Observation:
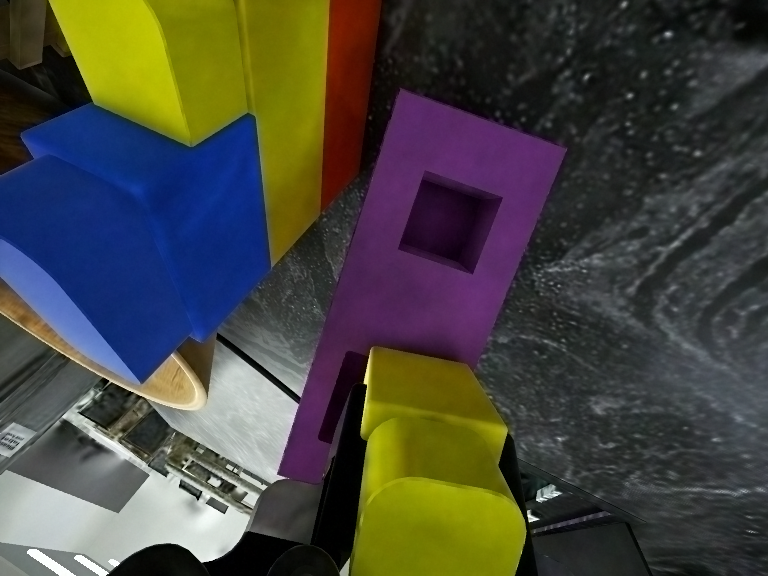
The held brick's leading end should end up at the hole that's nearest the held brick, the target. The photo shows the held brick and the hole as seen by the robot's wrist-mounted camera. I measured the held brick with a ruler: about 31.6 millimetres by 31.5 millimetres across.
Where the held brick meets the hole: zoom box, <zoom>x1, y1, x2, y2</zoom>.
<zoom>190, 206, 560, 576</zoom>
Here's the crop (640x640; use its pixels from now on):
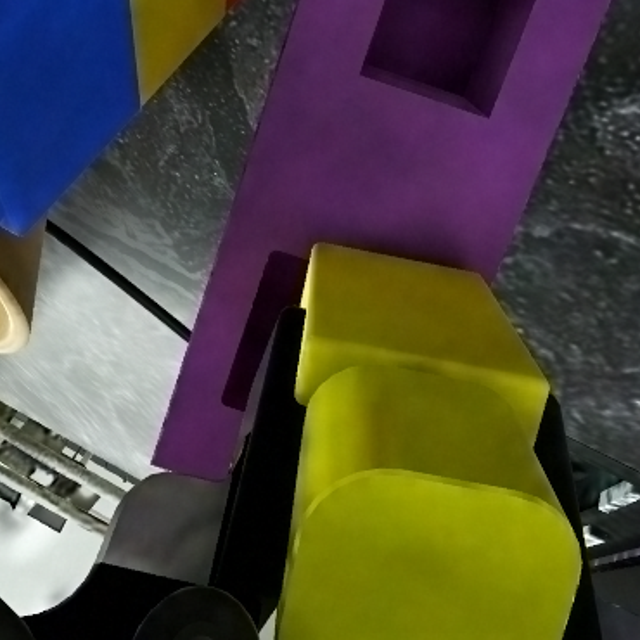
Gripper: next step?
Tilt the held brick's rear end 2 degrees left and 2 degrees away from the camera, pivoting on its leading end. Twist it 7 degrees clockwise, as seen from its rear end. Shift the held brick 9.7 mm left and 6.5 mm away from the camera. Then push it straight in.
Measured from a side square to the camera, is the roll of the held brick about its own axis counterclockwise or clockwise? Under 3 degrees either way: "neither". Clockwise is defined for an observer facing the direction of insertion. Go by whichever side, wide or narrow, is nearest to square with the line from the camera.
clockwise
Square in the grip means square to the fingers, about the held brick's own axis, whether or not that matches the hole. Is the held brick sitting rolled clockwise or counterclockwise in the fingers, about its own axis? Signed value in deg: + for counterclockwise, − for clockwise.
+9
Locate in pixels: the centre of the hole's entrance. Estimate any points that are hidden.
(329, 355)
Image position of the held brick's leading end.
(380, 337)
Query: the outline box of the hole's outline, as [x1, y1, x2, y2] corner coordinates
[218, 248, 444, 456]
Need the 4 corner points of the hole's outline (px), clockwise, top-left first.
(271, 248), (444, 304), (383, 456), (218, 404)
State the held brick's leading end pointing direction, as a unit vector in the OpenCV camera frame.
[-0.01, -0.16, 0.99]
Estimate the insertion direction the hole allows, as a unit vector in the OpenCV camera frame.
[0.03, -0.20, 0.98]
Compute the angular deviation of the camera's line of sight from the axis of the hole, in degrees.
30 degrees
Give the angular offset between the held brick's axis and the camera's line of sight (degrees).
26 degrees
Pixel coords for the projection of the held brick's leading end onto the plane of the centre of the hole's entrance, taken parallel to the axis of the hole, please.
(379, 325)
